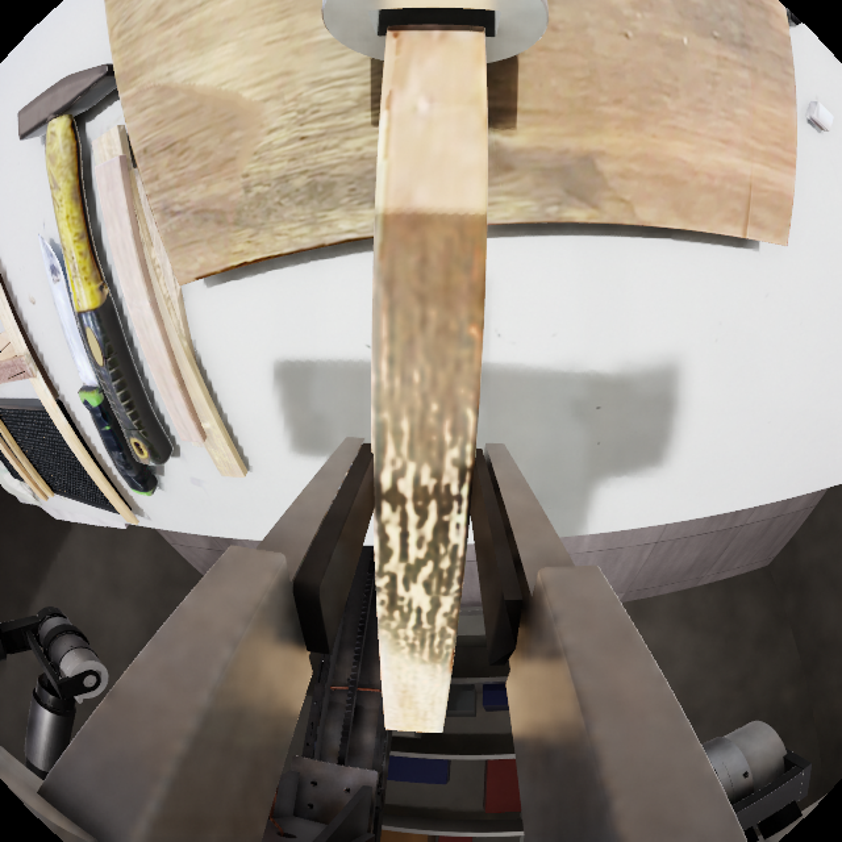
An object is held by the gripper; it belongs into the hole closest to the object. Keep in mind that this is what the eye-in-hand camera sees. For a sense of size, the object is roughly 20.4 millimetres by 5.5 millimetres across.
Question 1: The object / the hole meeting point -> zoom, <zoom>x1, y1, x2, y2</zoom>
<zoom>230, 0, 620, 390</zoom>
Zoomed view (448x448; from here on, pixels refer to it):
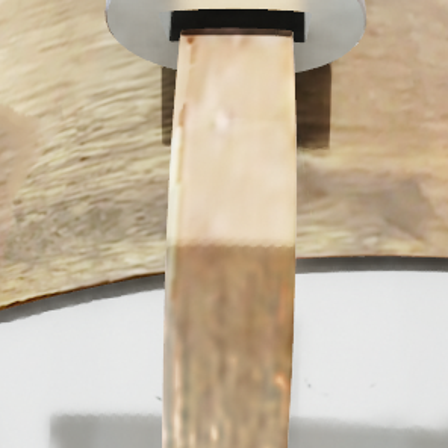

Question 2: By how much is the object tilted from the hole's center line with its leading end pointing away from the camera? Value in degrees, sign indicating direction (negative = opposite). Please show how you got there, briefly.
If it were straight, the object would be seen about 55° from end-on
It's seen about 47° from end-on
Its rear end leans 55 - 47 = 8° towards the camera, so its leading end points away from the camera
Final answer: 8

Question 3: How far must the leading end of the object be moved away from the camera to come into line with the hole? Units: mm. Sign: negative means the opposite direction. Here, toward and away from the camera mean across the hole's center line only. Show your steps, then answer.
Leading end at (236, 35), hole at (235, 24)
Gap along the axis ≈ 0.4 mm
Pushed straight in, it lands at (236, 34)
Its miss has a component of 9.6 px away from the camera
Scale that way ≈ 2.67 px/mm
Offset = 9.6 / 2.67 = 3.6 mm
Final answer: -3.6
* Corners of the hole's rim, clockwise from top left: (157, 12), (312, 12), (305, 43), (168, 42)
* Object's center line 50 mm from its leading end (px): (230, 265)
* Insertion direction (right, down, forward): [0.03, -0.91, -0.40]
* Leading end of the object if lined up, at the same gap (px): (235, 26)
